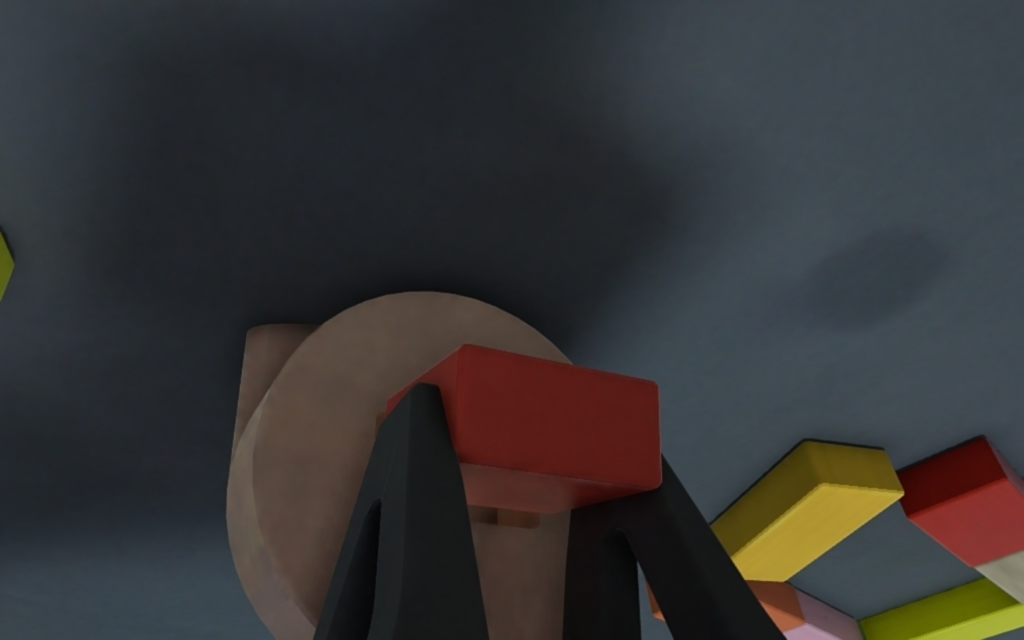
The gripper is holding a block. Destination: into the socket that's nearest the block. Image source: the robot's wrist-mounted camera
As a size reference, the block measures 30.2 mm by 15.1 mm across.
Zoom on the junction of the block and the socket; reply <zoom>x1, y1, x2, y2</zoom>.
<zoom>240, 160, 720, 640</zoom>
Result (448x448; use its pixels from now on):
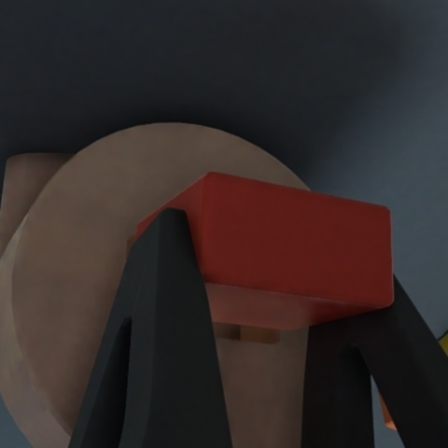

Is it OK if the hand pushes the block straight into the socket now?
No. Tilt the block's rear end 6° up in the image, pivoting on its leading end. Shift the block 6 mm right and 3 mm up in the image. Then guide it straight in.

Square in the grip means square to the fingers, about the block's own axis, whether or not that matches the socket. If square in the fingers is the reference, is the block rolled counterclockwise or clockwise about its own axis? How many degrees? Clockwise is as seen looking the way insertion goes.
0°
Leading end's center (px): (216, 277)
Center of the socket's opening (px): (205, 290)
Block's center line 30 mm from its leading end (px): (305, 239)
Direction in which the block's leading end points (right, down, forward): [-0.45, 0.31, 0.84]

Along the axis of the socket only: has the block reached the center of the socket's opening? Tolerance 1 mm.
No
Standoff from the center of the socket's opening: 18 mm
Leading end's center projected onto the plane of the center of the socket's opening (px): (177, 304)
